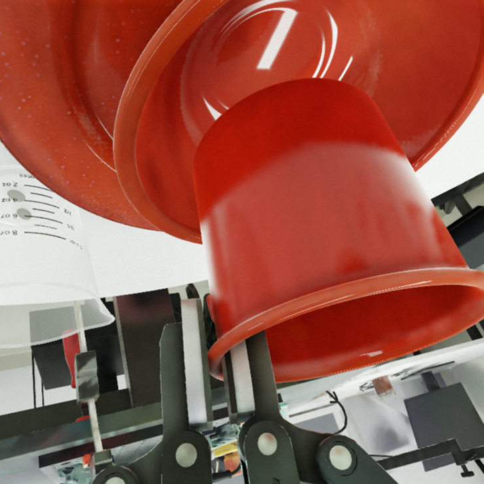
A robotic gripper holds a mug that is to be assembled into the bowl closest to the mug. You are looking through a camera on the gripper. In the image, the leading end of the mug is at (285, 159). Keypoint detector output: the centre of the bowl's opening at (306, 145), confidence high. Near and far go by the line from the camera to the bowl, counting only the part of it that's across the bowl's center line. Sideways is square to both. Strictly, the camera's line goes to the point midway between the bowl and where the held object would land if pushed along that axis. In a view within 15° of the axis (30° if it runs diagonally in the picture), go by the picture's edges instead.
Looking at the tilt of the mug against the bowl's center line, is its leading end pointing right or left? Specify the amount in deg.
Right, 5°

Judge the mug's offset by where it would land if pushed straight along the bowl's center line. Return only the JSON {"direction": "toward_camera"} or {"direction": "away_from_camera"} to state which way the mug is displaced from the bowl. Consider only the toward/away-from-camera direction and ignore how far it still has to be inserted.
{"direction": "toward_camera"}

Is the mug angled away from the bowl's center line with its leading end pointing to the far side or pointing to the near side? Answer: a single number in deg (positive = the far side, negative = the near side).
4

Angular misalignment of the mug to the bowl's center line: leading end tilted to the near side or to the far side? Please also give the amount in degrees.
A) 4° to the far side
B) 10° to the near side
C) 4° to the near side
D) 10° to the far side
A

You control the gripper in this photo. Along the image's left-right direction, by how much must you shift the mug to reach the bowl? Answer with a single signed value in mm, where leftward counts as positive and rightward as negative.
-10.3 mm

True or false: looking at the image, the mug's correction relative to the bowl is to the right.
True

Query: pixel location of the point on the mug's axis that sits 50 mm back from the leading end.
(319, 261)

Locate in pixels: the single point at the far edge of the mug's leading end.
(309, 205)

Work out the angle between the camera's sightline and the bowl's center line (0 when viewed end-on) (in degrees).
52°

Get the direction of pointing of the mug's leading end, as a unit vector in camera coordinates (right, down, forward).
[-0.17, -0.85, 0.49]

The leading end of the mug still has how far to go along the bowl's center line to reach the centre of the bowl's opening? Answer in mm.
7.1 mm

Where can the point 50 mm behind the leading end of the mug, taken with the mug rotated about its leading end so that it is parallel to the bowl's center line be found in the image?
(332, 259)

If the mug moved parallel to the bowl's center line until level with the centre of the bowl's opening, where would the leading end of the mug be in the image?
(280, 147)
